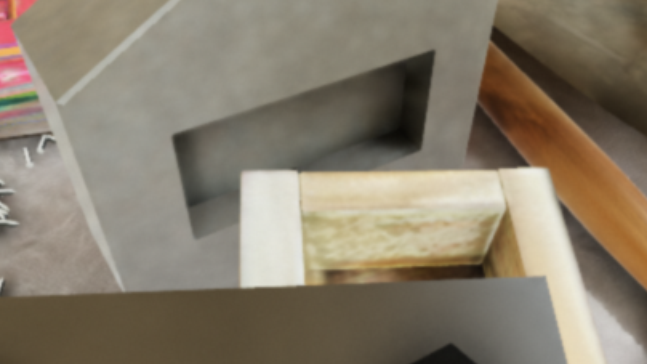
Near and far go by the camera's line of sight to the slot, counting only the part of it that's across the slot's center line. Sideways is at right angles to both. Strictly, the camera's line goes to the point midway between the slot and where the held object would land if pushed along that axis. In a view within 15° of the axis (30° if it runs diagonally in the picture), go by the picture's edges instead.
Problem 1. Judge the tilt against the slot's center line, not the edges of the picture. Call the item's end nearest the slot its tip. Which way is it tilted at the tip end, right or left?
right
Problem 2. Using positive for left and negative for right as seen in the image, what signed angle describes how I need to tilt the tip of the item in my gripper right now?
27.4°
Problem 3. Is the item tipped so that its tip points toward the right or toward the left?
Its tip points toward the right.
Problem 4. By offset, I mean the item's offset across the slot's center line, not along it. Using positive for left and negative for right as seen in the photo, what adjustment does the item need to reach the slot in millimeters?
+3.7 mm
